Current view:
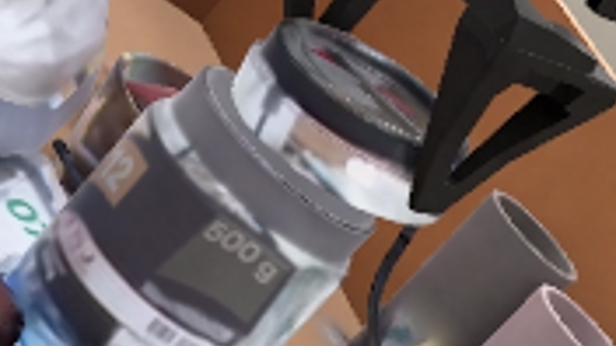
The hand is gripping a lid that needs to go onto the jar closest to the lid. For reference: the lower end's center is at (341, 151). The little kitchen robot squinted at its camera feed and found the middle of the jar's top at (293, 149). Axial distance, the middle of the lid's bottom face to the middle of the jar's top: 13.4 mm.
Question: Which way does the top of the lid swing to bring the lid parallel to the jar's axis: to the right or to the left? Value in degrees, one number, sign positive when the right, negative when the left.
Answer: 12
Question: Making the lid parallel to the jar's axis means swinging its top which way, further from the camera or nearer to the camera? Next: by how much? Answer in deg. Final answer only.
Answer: further, 6°
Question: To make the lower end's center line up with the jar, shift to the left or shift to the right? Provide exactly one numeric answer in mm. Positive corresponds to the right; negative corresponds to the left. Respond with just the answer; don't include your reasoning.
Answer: -12.4
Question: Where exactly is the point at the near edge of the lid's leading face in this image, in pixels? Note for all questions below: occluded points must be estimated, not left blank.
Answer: (315, 185)
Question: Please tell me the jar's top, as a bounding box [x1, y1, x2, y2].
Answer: [201, 63, 377, 232]
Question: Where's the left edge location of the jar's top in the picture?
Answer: (205, 63)
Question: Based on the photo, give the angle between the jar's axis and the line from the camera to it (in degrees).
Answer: 75°
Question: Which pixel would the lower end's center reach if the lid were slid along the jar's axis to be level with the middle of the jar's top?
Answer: (317, 177)
